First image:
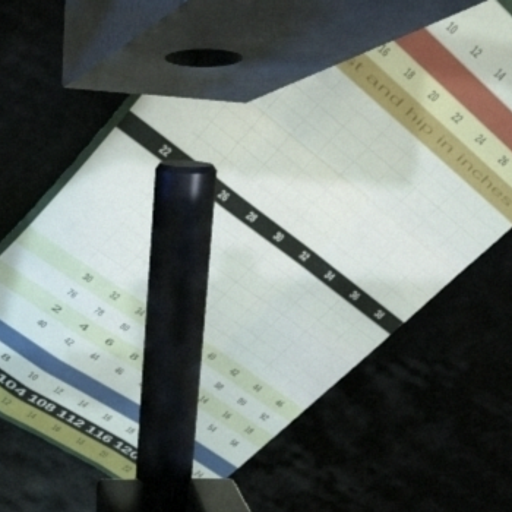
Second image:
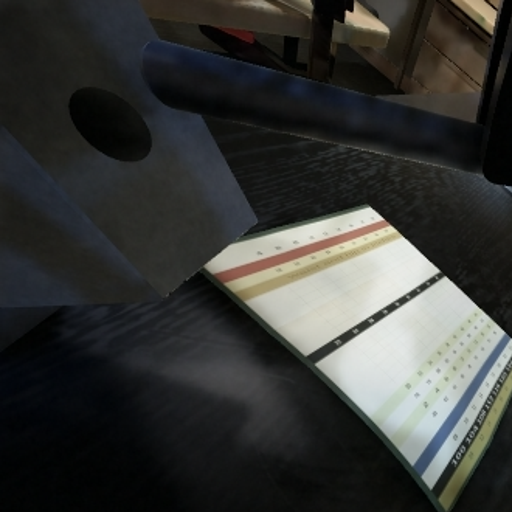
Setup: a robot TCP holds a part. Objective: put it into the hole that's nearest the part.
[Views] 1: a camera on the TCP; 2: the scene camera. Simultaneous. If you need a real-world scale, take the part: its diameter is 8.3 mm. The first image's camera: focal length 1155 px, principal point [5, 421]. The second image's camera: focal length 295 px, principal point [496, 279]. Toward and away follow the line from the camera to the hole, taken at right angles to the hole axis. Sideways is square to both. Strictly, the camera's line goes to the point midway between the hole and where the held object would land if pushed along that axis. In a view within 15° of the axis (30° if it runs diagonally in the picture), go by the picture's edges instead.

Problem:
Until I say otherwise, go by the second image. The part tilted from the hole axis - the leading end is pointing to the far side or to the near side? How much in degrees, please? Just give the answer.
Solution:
6° to the near side

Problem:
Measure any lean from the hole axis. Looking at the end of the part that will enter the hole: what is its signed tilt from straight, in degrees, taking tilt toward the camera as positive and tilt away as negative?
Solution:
6°

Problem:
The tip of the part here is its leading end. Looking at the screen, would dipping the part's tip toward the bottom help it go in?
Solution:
Yes

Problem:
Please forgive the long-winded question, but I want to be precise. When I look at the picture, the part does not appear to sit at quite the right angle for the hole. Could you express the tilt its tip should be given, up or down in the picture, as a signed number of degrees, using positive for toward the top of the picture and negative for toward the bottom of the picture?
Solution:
-14°

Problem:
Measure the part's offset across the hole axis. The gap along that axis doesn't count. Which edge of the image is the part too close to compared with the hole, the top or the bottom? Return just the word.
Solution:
top

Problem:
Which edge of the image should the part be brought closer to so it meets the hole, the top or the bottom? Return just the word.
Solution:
bottom

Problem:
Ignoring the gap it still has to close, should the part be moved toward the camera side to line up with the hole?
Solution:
No

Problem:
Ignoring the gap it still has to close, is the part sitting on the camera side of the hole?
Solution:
Yes
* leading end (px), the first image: [186, 163]
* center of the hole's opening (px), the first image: [203, 58]
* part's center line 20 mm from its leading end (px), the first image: [175, 308]
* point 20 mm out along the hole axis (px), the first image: [196, 202]
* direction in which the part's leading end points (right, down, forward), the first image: [0.02, -0.94, -0.34]
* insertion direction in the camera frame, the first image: [0.04, -1.00, -0.08]
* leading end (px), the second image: [162, 74]
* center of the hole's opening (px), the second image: [114, 126]
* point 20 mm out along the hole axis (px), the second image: [241, 125]
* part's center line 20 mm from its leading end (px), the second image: [321, 112]
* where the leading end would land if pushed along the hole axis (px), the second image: [40, 74]
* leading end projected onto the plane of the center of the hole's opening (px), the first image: [192, 43]

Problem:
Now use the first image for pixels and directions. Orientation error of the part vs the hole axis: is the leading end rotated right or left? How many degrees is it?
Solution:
1° right
